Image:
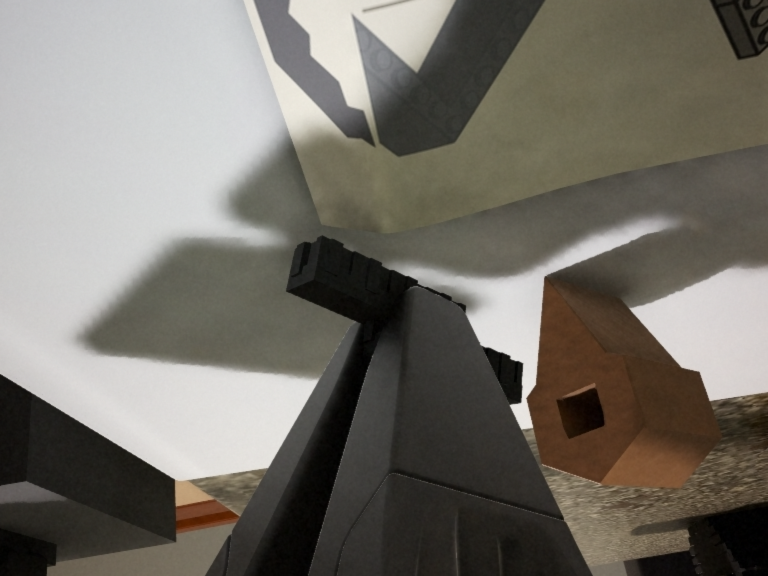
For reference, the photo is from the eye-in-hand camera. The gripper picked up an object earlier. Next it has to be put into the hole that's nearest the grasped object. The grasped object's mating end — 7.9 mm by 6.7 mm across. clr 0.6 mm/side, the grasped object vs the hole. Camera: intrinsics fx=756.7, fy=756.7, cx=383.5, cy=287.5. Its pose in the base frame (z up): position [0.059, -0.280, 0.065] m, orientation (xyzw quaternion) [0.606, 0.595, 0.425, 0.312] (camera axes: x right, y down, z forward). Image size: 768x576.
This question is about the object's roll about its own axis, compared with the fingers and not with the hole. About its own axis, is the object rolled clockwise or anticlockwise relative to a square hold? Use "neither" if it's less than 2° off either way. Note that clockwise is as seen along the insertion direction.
clockwise
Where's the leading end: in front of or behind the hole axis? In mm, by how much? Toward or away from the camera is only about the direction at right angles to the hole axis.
in front, 0.6 mm
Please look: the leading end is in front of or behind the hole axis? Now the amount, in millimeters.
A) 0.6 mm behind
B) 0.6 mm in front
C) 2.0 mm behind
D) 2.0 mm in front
B
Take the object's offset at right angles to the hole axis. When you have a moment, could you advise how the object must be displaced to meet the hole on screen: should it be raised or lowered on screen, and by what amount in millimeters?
Lowered, 2.5 mm
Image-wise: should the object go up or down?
Down
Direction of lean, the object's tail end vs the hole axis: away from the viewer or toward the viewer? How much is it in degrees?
away, 4°
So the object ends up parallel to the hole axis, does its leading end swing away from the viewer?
yes
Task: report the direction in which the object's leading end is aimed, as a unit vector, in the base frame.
[0.58, 0.79, 0.19]
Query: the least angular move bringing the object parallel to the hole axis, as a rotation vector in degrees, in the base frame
[-9, 6, 1]
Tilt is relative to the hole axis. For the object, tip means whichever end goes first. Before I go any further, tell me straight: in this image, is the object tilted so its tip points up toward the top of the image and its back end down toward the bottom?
No
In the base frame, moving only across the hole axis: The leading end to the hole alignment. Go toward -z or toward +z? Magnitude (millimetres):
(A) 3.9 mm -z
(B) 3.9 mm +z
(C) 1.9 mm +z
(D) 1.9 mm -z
C
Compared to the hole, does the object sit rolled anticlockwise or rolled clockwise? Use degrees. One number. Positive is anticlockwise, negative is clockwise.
-13
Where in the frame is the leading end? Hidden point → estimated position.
x=508, y=386
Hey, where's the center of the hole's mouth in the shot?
x=580, y=411
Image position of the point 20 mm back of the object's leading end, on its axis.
x=417, y=347
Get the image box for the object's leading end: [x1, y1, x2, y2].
[490, 363, 526, 408]
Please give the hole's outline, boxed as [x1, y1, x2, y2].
[556, 382, 606, 440]
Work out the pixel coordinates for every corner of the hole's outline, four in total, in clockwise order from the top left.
x=556, y=399, x=594, y=382, x=606, y=424, x=566, y=440
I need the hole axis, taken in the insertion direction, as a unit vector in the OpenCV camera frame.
[0.77, 0.18, 0.61]
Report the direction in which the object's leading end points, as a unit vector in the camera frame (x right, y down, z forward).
[0.77, 0.36, 0.53]
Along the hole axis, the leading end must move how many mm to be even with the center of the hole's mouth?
20.9 mm
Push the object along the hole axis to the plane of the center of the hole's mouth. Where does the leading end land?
x=585, y=398
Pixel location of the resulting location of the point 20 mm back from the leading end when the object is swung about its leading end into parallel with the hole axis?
x=418, y=372
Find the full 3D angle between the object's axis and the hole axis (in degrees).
11°
